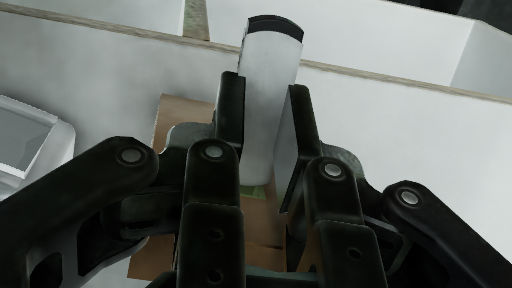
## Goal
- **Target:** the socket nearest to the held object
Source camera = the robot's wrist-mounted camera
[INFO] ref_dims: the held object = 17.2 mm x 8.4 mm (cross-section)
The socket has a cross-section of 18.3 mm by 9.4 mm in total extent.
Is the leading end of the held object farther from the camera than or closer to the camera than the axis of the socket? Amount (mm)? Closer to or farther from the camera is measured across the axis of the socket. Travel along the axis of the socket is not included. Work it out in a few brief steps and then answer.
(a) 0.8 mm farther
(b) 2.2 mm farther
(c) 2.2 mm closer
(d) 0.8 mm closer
Leading end at (243, 183), socket at (230, 185)
Gap along the axis ≈ 0.4 mm
Pushed straight in, it lands at (242, 184)
Its miss has a component of 3.2 px farther from the camera
Scale that way ≈ 1.43 px/mm
Offset = 3.2 / 1.43 = 2.2 mm
=> b

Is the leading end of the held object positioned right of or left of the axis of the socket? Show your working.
Leading end at (243, 183), socket at (230, 185)
Gap along the axis ≈ 0.4 mm
Pushed straight in, it lands at (242, 184)
Its miss has a component of 11.5 px right
Scale that way ≈ 3.01 px/mm
Offset = 11.5 / 3.01 = 3.8 mm
=> right

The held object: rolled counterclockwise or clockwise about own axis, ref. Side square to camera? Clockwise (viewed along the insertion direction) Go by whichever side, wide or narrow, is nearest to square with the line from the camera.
counterclockwise

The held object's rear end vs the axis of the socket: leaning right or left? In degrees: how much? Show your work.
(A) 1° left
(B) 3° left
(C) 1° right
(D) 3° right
Leading end at (243, 183)
50 mm back along its center line: (274, 37)
If it were straight, that would be at (282, 39)
The difference has a component of 9.0 px left
At about 3.36 px/mm, that's 9.0 / 3.36 = 2.7 mm
Its rear end leans asin(2.7 / 50) = 3° that way, so its leading end points right
=> B

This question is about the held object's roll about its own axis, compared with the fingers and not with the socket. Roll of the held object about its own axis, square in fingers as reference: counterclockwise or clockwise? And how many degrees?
counterclockwise, 1°
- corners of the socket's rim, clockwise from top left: (203, 173), (256, 182), (259, 196), (203, 187)
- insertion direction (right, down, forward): [-0.24, 0.88, 0.40]
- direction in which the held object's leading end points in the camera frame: [-0.19, 0.90, 0.39]
